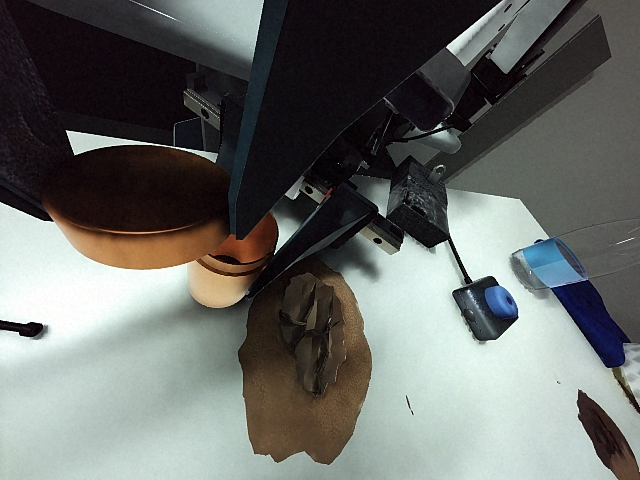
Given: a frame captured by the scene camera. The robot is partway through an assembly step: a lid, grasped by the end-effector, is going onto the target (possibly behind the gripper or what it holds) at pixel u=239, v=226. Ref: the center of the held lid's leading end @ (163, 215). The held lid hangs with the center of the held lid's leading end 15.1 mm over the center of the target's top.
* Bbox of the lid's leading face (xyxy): [65, 177, 234, 270]
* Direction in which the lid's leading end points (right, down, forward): [-0.31, 0.67, 0.67]
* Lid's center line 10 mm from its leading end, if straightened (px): (159, 190)
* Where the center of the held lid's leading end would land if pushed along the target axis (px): (168, 242)
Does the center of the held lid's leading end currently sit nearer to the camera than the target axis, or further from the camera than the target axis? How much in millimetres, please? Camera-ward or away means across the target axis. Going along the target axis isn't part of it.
Nearer, 9.0 mm
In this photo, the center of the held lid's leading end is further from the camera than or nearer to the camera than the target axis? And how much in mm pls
Nearer, 9.0 mm
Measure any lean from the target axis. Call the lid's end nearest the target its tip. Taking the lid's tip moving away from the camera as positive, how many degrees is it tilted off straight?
-14°
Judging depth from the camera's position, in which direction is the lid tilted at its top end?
Away from the camera's position
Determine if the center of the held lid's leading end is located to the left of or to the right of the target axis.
Left
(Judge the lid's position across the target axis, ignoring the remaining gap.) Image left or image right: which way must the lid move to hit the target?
Image right
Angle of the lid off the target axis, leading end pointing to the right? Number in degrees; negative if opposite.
7
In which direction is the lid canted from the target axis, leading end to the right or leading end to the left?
Right
